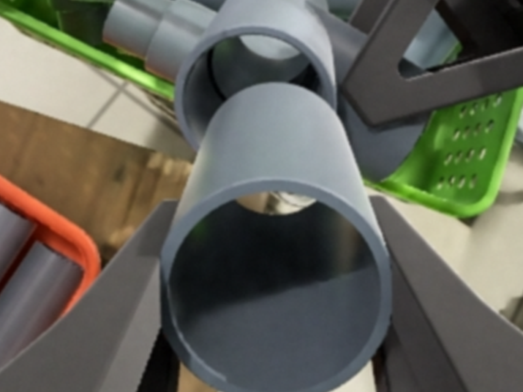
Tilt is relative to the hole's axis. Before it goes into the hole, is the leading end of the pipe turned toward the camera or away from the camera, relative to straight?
away
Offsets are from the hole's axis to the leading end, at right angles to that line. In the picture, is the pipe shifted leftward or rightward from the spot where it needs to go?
It's shifted rightward.
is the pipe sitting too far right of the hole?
yes
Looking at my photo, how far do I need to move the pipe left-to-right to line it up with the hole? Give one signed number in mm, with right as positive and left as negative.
-6.7 mm
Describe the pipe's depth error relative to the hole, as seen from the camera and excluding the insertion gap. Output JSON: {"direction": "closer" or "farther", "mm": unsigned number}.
{"direction": "farther", "mm": 4.6}
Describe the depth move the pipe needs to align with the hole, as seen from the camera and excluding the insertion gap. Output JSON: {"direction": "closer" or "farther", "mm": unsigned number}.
{"direction": "closer", "mm": 4.6}
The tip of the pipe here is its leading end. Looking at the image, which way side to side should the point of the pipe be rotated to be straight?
Right
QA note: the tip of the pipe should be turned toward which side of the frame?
Right
